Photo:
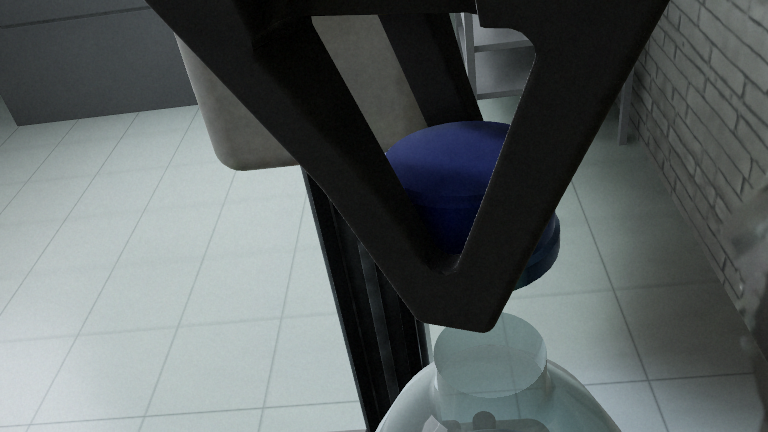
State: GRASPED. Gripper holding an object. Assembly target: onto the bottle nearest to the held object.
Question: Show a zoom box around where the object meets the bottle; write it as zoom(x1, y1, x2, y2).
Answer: zoom(280, 52, 660, 432)
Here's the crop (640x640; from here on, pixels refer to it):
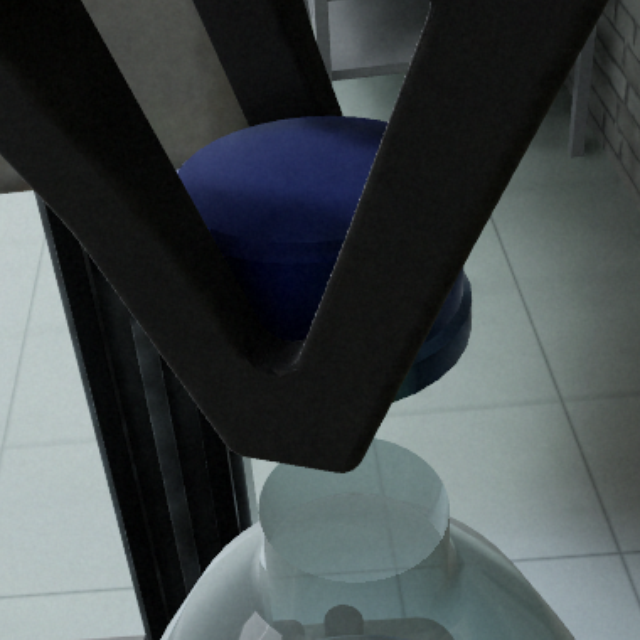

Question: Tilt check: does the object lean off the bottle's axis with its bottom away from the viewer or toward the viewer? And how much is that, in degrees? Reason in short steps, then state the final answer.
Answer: If it were straight, the object would be seen about 50° from end-on
It's seen about 55° from end-on
Its upper end leans 55 - 50 = 5° away from the viewer, so its bottom points toward the viewer
=> Toward, 5°

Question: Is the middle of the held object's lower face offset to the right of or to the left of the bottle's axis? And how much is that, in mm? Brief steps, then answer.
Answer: Bottom at [319, 321], bottle at [352, 504]
Gap along the axis ≈ 32.8 mm
Pushed straight on, it lands at [333, 503]
Its miss has a component of 19.4 px to the left
Scale that way ≈ 7.32 px/mm
Offset = 19.4 / 7.32 = 2.7 mm
=> Left, 2.7 mm

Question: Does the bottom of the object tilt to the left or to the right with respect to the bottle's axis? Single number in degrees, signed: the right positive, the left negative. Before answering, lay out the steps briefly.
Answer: Bottom at [319, 321]
20 mm back along its center line: [309, 172]
If it were straight, that would be at [308, 180]
The difference has a component of 1.8 px to the right
At about 9.15 px/mm, that's 1.8 / 9.15 = 0.2 mm
Its upper end leans asin(0.2 / 20) = 1° that way, so its bottom points to the left
=> -1

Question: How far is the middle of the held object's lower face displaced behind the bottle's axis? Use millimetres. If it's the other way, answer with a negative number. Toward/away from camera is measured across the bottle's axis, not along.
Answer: 0.2

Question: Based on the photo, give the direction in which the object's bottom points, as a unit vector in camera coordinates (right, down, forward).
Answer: [0.12, 0.84, 0.52]
